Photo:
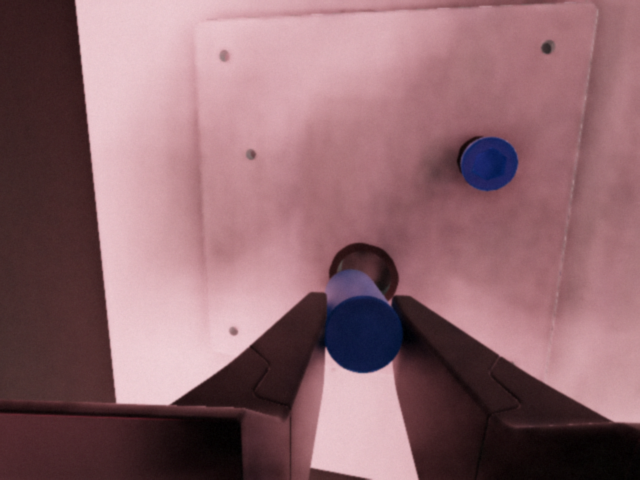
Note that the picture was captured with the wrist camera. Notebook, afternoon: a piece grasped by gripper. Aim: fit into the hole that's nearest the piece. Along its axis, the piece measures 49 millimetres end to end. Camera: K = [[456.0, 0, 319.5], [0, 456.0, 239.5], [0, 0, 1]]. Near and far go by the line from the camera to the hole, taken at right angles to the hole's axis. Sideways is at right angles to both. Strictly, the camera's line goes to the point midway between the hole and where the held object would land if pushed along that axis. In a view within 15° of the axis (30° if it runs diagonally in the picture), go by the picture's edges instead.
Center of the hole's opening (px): (363, 277)
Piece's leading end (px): (350, 294)
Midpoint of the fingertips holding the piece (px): (351, 314)
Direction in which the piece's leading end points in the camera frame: [0.02, -0.05, 1.00]
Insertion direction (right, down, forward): [0.24, -0.22, 0.94]
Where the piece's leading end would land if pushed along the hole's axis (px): (352, 290)
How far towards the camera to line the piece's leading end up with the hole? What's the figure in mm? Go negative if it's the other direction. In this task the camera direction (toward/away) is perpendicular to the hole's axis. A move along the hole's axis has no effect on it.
6
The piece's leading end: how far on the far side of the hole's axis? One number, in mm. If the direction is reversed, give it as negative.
6
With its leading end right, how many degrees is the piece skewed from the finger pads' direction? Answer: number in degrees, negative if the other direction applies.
1
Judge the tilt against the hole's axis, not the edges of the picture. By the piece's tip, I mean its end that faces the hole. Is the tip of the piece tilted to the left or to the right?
The tip is tilted to the left.
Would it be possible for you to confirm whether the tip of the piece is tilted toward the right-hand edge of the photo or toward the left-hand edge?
It is tilted toward the left-hand edge.
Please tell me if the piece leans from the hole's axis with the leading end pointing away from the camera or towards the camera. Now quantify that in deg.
Away, 15°
